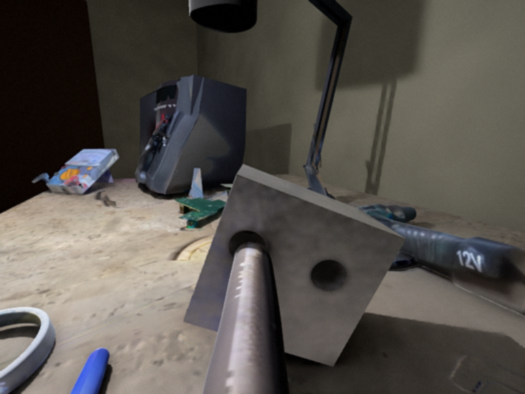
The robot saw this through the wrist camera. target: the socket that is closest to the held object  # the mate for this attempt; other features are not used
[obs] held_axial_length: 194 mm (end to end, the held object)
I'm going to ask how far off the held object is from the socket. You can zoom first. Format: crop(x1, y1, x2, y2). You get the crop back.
crop(130, 184, 340, 394)
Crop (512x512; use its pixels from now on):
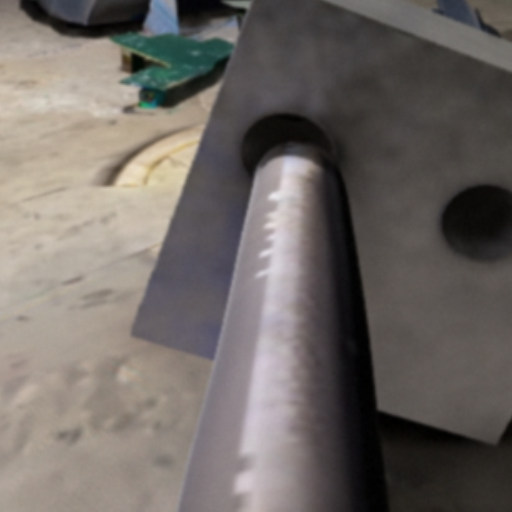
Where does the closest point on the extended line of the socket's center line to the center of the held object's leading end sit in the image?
(286,157)
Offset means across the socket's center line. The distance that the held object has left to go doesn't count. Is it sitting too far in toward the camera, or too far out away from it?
Too far out away from it
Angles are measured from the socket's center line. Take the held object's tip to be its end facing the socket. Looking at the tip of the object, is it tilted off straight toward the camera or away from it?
Away
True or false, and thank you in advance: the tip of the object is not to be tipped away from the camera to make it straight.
True
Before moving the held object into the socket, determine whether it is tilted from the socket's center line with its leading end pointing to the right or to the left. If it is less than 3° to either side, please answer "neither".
neither
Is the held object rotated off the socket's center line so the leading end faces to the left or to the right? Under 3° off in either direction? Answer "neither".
neither
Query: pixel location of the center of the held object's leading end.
(299,180)
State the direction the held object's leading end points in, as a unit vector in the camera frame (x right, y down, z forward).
[-0.04, -0.13, 0.99]
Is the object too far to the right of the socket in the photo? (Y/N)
Y
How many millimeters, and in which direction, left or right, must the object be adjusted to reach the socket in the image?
3 mm, left
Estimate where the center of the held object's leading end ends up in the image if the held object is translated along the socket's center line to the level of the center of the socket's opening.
(299,178)
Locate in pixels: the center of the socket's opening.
(286,155)
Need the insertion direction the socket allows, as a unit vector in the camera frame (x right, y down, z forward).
[-0.02, -0.23, 0.97]
